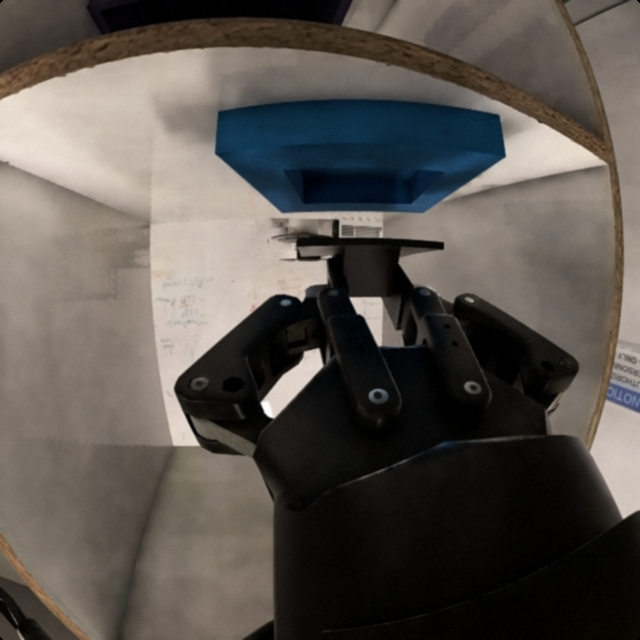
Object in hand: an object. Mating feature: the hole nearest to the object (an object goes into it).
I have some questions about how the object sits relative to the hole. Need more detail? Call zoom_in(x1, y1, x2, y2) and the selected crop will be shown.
zoom_in(190, 120, 510, 440)
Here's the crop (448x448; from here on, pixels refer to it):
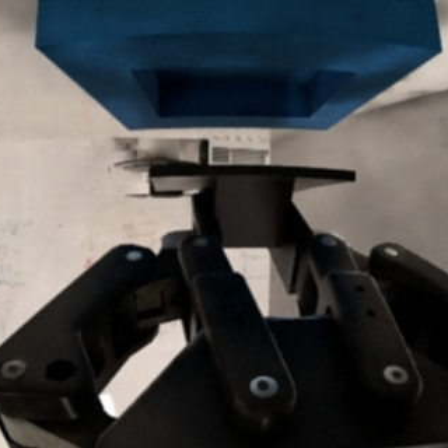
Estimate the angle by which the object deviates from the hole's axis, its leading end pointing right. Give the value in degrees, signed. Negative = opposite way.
0
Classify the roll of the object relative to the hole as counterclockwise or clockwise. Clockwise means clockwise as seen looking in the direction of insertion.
Clockwise
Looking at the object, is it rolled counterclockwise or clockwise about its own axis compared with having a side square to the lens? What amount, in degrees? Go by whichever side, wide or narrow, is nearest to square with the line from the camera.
Clockwise, 10°
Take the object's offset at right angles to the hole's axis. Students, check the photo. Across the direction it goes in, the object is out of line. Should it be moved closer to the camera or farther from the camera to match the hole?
Closer
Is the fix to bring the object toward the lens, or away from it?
Toward the lens, 9 mm.
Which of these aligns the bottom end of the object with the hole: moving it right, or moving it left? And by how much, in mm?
0 mm
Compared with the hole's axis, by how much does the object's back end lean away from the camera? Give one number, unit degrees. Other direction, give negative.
-1
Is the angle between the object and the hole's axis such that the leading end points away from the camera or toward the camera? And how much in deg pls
Away, 1°
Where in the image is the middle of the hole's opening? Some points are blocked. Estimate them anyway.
(239, 96)
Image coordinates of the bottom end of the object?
(239, 173)
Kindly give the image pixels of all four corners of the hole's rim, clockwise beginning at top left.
(129, 69), (357, 72), (309, 118), (158, 117)
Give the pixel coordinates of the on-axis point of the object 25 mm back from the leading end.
(239, 239)
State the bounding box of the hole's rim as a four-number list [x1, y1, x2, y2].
[129, 69, 357, 118]
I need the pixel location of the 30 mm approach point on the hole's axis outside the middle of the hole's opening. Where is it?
(240, 176)
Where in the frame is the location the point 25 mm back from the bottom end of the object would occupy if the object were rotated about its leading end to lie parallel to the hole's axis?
(239, 238)
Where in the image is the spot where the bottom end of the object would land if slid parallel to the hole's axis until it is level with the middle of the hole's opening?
(238, 102)
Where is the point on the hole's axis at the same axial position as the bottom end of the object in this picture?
(240, 171)
